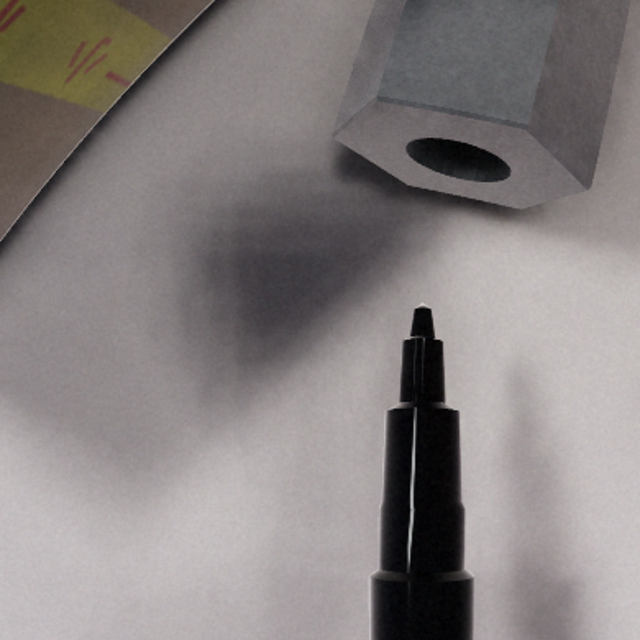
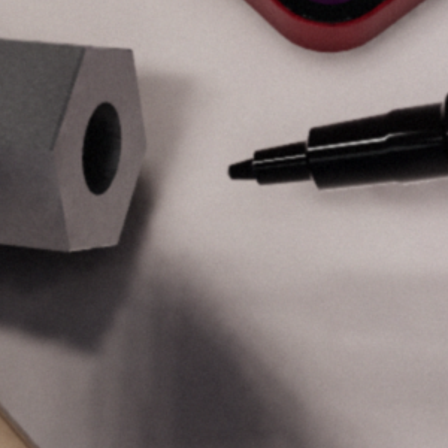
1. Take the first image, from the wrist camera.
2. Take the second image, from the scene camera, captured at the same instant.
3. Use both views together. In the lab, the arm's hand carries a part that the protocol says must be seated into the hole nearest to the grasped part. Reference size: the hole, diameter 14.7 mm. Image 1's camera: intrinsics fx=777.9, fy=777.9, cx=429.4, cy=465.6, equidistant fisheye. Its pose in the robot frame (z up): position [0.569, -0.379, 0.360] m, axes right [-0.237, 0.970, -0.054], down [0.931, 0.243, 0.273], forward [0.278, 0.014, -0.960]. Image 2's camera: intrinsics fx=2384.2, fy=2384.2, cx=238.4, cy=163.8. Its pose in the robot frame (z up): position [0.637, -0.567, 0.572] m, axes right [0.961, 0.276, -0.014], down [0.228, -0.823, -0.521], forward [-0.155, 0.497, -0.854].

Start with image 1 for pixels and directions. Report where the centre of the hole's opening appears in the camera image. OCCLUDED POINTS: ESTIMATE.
(458, 161)

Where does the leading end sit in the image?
(422, 302)

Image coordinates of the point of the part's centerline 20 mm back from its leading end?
(422, 448)

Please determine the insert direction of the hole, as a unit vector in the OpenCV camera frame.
[0.24, -0.97, -0.04]

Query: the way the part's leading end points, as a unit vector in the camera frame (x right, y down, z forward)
[0.00, -1.00, 0.03]

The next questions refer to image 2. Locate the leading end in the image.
(225, 173)

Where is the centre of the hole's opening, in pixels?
(102, 148)

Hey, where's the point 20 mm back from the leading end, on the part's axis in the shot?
(348, 154)

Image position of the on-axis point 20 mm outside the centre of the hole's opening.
(219, 161)

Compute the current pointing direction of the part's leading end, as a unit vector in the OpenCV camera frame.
[-0.95, 0.15, 0.28]

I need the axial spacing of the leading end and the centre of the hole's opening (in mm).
19.9

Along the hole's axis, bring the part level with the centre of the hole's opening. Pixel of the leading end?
(108, 161)

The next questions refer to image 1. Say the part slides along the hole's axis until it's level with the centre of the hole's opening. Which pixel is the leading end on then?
(457, 169)

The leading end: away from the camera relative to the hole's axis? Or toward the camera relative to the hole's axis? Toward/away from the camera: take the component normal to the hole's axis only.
away

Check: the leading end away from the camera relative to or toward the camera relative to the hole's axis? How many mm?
3.6 mm away

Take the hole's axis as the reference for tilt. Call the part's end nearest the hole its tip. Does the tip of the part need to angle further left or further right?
Further right

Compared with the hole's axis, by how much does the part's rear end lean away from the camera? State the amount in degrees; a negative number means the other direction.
-5

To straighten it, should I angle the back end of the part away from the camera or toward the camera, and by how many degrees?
Away from the camera, 5 degrees

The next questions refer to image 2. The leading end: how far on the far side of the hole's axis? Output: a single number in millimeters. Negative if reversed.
3.1

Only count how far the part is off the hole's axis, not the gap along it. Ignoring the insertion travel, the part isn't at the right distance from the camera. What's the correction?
Bring it closer to the camera.

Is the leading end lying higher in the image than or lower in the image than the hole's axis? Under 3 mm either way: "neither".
neither
